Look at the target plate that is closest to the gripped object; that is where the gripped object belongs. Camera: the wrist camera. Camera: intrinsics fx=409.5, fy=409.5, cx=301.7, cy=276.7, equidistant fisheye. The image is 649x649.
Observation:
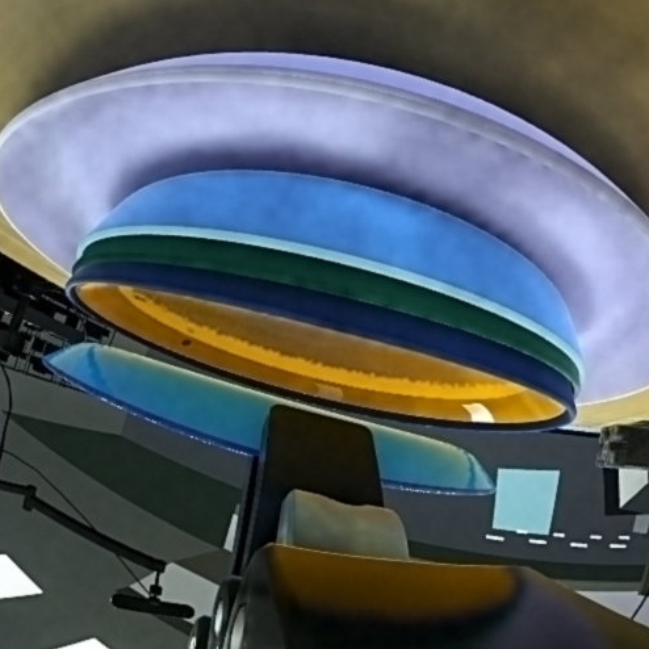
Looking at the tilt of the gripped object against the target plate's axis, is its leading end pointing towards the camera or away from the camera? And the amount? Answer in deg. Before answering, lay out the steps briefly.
If it were straight, the gripped object would be seen about 89° from end-on
It's seen about 88° from end-on
Its back end leans 89 - 88 = 1° towards the camera, so its leading end points away from the camera
Final answer: 1° away
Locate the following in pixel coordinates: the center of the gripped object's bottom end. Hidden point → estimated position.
(276, 404)
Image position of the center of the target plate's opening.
(313, 383)
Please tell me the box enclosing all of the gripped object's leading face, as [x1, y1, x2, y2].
[95, 339, 464, 447]
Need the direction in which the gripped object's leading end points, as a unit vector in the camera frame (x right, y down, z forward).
[0.27, -0.90, 0.34]
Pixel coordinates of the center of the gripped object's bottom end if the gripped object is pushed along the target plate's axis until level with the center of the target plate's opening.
(284, 378)
